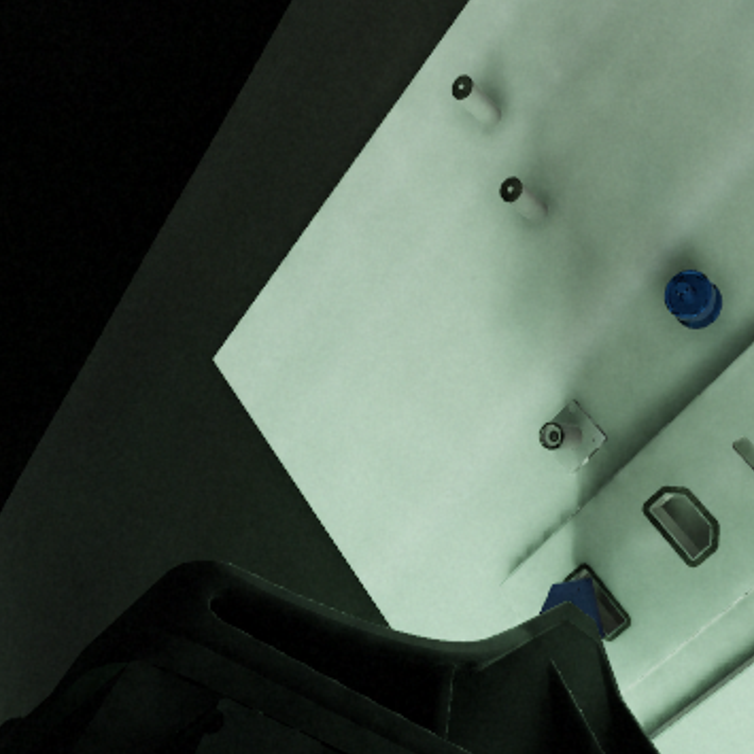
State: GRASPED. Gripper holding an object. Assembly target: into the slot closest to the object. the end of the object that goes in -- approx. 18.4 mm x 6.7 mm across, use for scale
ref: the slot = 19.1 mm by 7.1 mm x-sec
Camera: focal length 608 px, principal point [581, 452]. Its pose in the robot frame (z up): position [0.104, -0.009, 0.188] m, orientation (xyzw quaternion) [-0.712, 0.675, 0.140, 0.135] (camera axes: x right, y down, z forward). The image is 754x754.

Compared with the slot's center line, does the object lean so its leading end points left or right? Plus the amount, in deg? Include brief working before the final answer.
Leading end at [588, 607]
10 mm back along its center line: [576, 617]
If it were straight, that would be at [575, 615]
The difference has a component of 1.3 px right
At about 3.21 px/mm, that's 1.3 / 3.21 = 0.4 mm
Its tail end leans asin(0.4 / 10) = 2° that way, so its leading end points left
So: 2 deg left
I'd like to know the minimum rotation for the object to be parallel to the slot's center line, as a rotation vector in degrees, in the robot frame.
[-3, 2, 0]
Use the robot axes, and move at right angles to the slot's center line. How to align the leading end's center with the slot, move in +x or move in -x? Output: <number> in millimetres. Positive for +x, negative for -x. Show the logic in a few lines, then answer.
Move right ≈ 2.1 mm, along [0.05, -1.00, 0.00]
Move down in the image ≈ -1.6 mm, along [-1.00, -0.05, 0.00]
x: 2.1 × 0.05 + -1.6 × -1.0 = 1.7 mm
So: 1.7
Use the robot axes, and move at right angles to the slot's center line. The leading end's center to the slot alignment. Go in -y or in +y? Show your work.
Move right ≈ 2.1 mm, along [0.05, -1.00, 0.00]
Move down in the image ≈ -1.6 mm, along [-1.00, -0.05, 0.00]
y: 2.1 × -1.0 + -1.6 × -0.05 = -2.0 mm
So: -y
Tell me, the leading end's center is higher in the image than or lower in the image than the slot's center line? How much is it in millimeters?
1.6 mm lower
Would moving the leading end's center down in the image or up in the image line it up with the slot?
up
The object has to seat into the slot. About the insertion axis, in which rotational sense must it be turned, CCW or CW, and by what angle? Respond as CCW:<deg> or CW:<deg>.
CCW:30
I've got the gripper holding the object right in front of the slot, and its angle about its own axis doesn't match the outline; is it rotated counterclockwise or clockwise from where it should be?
It's rotated 30° clockwise from where it should be.
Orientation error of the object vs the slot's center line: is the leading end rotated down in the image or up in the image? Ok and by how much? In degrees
2 deg up
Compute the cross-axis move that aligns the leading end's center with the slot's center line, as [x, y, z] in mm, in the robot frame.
[1.8, -2.0, 0.0]
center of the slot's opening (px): [595, 602]
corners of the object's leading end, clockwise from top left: [571, 579], [591, 576], [604, 636], [584, 638]
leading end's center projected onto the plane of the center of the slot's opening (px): [589, 606]
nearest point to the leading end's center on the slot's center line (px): [594, 603]
